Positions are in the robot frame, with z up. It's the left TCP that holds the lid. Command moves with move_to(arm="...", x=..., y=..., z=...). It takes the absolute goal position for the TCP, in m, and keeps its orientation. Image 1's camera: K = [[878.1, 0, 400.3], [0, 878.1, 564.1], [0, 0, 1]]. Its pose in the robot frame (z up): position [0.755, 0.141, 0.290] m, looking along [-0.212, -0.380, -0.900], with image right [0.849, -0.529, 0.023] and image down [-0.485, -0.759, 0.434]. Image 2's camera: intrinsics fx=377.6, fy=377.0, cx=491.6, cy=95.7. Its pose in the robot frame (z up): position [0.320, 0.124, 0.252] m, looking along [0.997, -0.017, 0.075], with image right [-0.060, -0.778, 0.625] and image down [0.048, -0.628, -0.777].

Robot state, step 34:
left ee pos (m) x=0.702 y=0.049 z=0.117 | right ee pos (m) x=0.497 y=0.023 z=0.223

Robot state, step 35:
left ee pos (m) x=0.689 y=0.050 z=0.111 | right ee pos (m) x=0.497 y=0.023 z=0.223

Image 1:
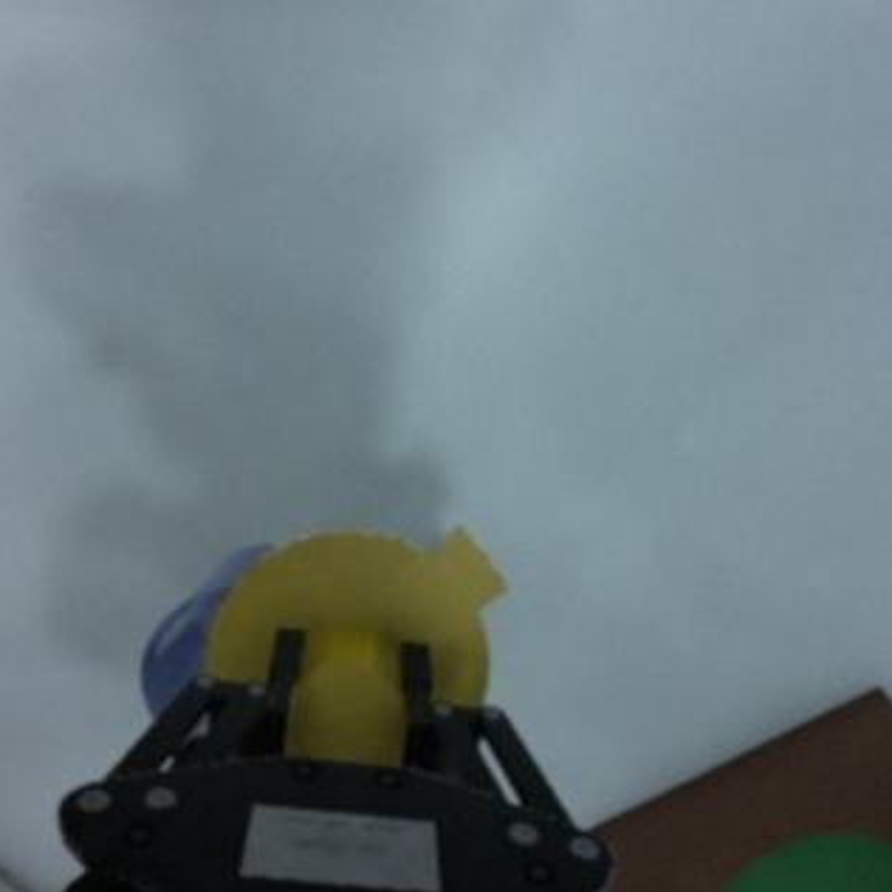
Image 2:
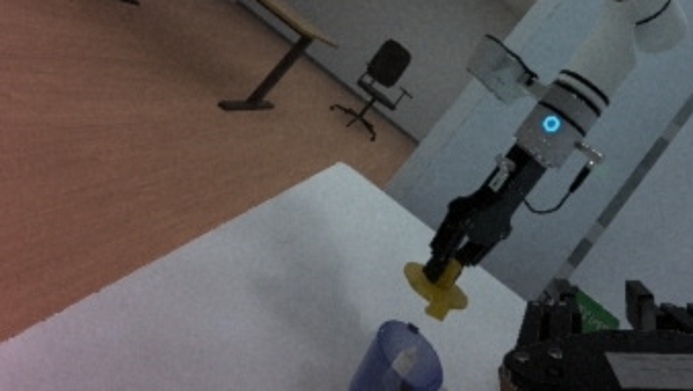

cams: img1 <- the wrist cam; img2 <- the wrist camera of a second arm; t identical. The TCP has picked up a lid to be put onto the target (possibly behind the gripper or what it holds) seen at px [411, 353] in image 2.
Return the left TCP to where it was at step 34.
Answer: move_to(arm="left", x=0.702, y=0.049, z=0.117)
